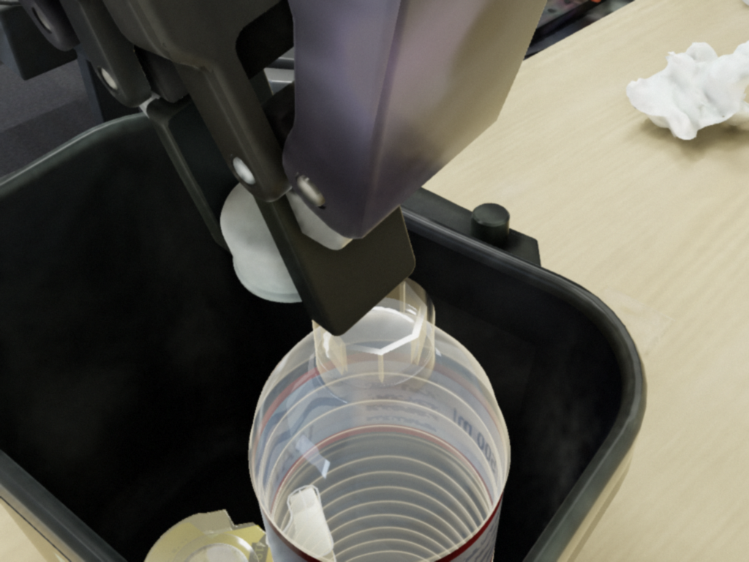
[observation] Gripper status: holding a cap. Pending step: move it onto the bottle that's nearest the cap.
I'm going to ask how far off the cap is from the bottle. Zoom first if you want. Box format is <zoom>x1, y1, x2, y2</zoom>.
<zoom>140, 90, 500, 450</zoom>
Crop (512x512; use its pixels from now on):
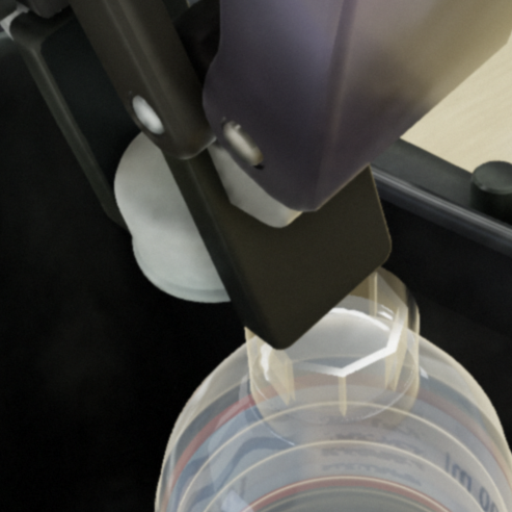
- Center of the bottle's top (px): (331, 317)
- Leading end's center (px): (236, 220)
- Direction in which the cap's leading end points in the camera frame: [0.22, 0.64, 0.73]
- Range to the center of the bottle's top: 17.2 cm
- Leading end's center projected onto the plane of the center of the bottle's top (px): (246, 299)
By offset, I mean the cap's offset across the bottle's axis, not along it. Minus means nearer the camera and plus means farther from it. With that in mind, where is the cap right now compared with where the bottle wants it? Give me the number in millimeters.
+4.9 mm
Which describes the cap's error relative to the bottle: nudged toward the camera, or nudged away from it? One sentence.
It's nudged away from the camera.
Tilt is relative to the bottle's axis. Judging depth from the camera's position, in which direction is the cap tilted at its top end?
Toward the camera's position
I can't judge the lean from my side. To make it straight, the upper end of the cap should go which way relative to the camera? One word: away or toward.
away
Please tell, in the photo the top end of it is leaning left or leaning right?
left
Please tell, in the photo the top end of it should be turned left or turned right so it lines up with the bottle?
right
